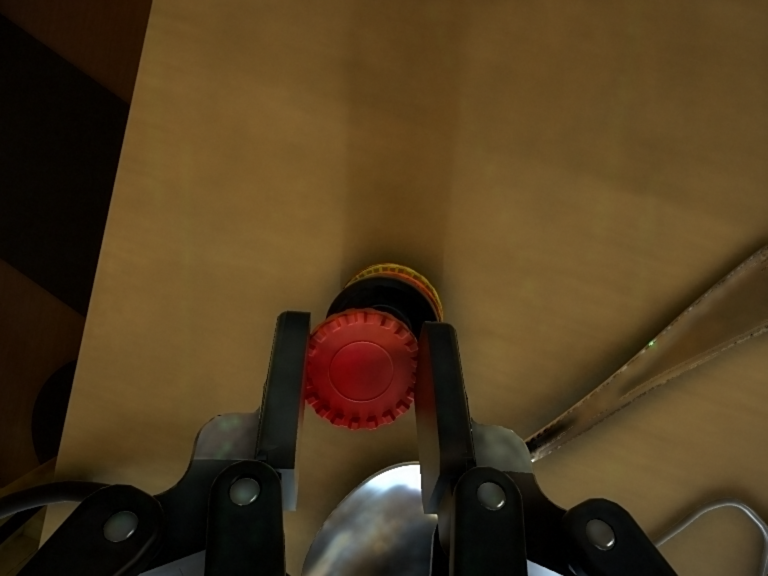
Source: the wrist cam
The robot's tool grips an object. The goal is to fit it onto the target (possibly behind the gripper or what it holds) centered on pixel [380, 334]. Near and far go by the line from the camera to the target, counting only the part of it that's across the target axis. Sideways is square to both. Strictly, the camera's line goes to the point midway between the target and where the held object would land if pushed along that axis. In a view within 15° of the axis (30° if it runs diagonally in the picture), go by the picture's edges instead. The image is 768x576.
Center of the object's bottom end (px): (361, 365)
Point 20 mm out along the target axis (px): (369, 355)
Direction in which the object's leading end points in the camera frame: [-0.08, -0.24, 0.97]
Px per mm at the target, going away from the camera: 3.6
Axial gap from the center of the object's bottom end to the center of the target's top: 6.6 mm
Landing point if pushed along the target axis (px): (365, 358)

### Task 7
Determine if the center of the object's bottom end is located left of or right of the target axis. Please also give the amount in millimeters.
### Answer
Left, 0.6 mm

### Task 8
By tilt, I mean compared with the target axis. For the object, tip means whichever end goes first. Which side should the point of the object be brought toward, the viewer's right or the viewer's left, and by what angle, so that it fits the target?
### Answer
The viewer's right, 12.3°

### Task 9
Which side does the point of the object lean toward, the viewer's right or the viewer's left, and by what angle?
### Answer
The viewer's left, 12.3°

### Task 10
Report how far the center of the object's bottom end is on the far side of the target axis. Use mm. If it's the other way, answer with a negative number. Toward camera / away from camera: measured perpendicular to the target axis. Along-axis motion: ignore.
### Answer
7.9

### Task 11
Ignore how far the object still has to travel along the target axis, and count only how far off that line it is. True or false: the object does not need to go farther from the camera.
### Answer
True
